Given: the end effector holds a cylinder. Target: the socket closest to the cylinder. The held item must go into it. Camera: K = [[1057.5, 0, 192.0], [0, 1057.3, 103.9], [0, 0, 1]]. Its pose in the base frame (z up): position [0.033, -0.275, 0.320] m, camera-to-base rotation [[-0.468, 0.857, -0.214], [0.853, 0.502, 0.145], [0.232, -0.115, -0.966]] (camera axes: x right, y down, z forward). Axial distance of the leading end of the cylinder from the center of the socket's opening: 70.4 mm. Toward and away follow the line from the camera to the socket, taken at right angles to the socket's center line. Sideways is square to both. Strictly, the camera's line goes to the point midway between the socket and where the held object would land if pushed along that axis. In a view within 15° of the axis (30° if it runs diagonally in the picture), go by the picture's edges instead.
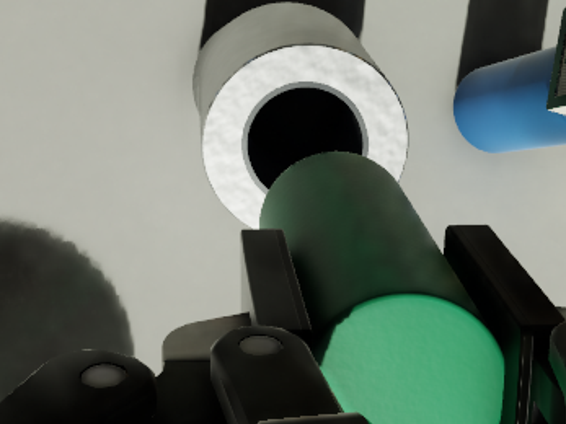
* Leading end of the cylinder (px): (334, 224)
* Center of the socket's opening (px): (305, 145)
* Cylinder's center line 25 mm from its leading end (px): (356, 278)

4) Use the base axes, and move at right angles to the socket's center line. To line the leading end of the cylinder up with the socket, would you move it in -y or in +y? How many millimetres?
5.7 mm +y
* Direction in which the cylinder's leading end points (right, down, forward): [-0.02, -0.25, 0.97]

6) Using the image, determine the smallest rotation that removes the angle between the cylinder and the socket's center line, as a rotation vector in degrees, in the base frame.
[0, 1, 0]

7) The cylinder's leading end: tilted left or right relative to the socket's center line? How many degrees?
1° left

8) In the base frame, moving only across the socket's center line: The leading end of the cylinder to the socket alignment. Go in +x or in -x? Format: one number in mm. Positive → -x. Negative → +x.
-4.2

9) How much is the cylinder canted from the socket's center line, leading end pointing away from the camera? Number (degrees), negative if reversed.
1

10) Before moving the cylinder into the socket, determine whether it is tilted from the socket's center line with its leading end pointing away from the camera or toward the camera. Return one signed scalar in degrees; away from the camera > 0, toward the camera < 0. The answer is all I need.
1

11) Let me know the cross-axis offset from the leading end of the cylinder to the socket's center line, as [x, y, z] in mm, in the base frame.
[4.2, 5.7, -2.0]

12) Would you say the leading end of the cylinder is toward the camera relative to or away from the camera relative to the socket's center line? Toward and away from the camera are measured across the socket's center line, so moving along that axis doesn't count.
Toward

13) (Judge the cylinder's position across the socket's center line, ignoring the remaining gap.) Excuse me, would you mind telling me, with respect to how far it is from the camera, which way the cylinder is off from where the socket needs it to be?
Too near the camera
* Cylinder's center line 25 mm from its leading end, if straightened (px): (354, 281)
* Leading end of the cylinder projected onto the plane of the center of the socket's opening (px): (296, 119)
